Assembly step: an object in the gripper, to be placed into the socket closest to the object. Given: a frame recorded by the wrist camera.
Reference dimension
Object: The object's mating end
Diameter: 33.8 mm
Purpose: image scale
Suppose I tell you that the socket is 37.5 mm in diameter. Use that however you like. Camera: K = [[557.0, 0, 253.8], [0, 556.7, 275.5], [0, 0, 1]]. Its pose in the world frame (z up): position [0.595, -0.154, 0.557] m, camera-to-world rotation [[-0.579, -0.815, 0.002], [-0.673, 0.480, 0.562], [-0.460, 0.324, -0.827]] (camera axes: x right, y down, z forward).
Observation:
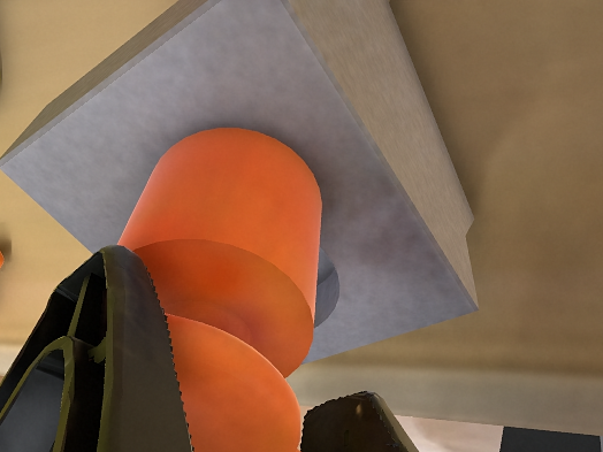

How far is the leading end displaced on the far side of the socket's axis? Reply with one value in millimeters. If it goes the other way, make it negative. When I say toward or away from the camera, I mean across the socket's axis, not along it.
-21.5
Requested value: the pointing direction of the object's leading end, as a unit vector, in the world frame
[0.48, 0.06, -0.87]
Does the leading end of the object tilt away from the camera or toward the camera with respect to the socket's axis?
away
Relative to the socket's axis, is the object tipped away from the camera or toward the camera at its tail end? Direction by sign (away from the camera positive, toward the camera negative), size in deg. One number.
-4
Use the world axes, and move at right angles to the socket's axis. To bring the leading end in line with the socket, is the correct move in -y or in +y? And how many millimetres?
14.3 mm +y
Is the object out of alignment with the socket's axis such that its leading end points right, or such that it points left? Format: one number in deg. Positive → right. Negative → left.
-3
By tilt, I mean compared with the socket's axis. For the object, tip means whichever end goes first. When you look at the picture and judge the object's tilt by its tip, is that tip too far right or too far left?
The tip is too far left.
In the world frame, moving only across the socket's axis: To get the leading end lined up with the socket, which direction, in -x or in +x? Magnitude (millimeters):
15.4 mm -x
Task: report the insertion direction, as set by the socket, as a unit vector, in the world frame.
[0.48, -0.03, -0.88]
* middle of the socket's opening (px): (253, 286)
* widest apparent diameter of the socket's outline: 170 px
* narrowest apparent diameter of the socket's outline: 119 px
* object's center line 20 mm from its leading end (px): (220, 277)
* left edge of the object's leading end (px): (147, 190)
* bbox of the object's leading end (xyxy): [147, 127, 321, 275]
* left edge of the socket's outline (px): (170, 265)
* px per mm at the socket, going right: 4.5
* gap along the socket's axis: 2.4 mm
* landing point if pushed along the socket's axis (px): (236, 201)
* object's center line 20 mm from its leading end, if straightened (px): (212, 282)
